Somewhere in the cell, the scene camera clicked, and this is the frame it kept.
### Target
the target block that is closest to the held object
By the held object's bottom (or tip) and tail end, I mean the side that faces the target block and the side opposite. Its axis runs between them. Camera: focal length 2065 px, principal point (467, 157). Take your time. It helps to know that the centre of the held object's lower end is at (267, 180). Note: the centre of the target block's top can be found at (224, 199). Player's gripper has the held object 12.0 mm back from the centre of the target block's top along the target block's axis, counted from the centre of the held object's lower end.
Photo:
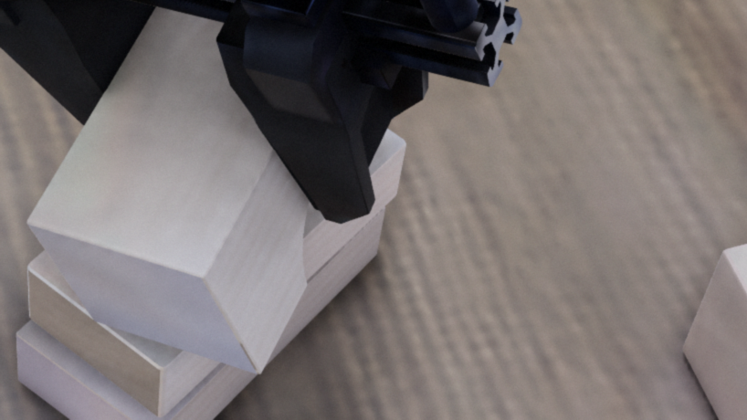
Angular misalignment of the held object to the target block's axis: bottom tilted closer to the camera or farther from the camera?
farther

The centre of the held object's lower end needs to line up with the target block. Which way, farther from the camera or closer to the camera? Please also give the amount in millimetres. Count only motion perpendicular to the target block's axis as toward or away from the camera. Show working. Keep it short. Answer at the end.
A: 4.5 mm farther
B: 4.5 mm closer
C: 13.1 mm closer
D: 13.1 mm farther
Bottom at (267, 180), target block at (224, 199)
Gap along the axis ≈ 12.0 mm
Pushed straight on, it lands at (262, 226)
Its miss has a component of 22.5 px closer to the camera
Scale that way ≈ 5.0 px/mm
Offset = 22.5 / 5.0 = 4.5 mm
Answer: A

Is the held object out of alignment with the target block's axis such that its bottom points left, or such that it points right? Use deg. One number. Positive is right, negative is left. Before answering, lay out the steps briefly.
Bottom at (267, 180)
20 mm back along its center line: (230, 108)
If it were straight, that would be at (276, 98)
The difference has a component of 45.0 px left
At about 6.8 px/mm, that's 45.0 / 6.8 = 6.6 mm
Its tail end leans asin(6.6 / 20) = 19° that way, so its bottom points right
Answer: +19

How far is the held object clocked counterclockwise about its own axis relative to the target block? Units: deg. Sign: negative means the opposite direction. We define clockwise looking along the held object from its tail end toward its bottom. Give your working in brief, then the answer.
Across its bottom, its midline runs from (175, 348) to (351, 26)
Matched to the target block, that would run from (139, 331) to (387, 39)
So it's rolled about 13° counterclockwise
Answer: +13
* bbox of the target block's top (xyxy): [21, 48, 411, 372]
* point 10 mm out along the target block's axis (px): (227, 161)
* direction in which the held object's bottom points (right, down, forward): [0.19, 0.54, 0.82]
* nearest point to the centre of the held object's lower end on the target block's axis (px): (228, 153)
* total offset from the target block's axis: 7.8 mm
